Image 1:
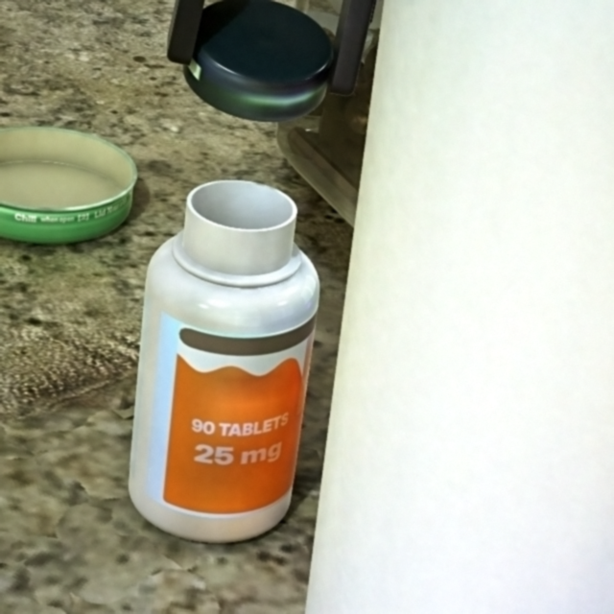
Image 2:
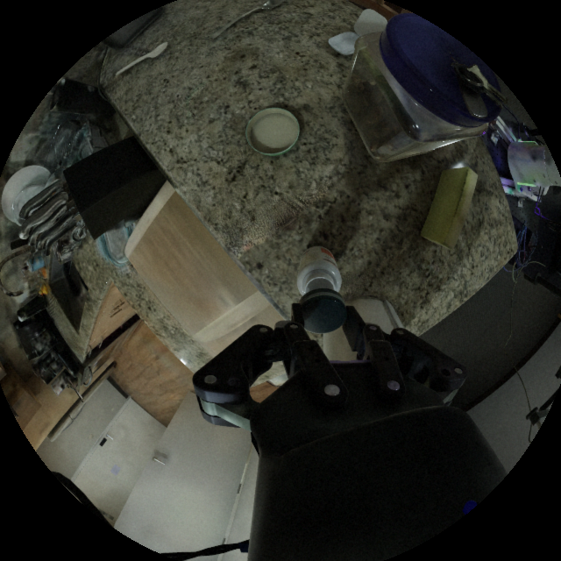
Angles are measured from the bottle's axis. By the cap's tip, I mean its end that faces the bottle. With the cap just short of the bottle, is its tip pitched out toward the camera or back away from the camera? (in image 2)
Out toward the camera

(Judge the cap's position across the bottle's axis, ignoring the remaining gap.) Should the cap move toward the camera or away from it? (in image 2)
away

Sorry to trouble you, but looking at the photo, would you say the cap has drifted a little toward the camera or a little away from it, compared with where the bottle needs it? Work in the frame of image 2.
toward
